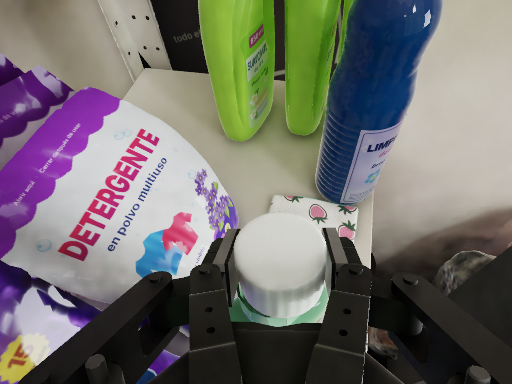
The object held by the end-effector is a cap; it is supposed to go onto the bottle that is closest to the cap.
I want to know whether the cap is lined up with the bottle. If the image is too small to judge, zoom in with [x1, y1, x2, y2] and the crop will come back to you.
[180, 200, 360, 380]
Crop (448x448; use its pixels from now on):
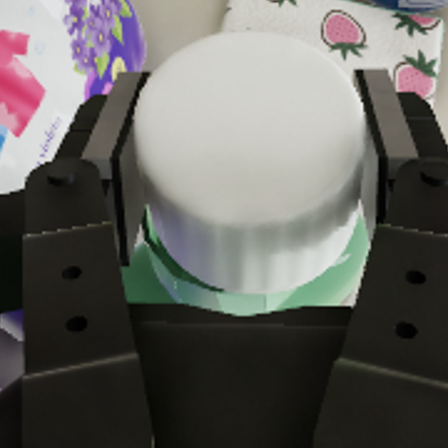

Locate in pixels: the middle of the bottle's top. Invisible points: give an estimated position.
x=224, y=201

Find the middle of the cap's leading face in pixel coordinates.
x=252, y=195

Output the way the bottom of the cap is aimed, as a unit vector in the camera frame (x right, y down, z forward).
[0.08, 0.63, 0.78]

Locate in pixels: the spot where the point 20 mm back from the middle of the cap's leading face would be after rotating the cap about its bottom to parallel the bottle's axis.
x=252, y=157

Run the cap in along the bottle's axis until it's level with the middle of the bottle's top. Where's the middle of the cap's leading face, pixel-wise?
x=253, y=201

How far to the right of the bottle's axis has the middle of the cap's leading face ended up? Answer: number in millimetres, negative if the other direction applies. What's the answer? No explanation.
6.1

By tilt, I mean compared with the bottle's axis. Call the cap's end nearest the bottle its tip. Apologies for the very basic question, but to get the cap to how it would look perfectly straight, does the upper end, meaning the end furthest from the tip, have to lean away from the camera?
No

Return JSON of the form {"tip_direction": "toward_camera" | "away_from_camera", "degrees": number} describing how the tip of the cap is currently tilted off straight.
{"tip_direction": "toward_camera", "degrees": 4}
